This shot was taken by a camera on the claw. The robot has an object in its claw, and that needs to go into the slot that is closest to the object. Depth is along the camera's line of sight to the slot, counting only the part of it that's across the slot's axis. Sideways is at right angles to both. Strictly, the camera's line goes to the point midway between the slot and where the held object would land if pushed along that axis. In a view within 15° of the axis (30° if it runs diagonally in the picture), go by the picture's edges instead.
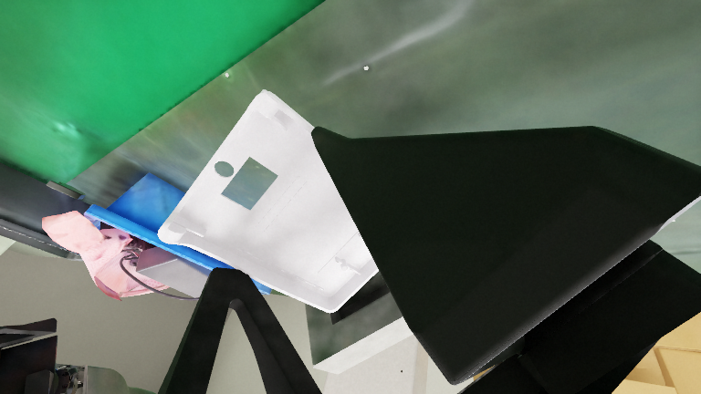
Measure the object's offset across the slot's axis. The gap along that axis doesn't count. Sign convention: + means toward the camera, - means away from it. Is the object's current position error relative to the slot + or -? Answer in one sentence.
The error is +.
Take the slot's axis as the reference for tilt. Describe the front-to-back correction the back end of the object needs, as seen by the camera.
Leaning toward the camera
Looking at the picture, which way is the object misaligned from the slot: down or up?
Up
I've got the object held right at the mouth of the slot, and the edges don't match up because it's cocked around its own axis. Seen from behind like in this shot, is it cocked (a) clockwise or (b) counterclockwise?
b
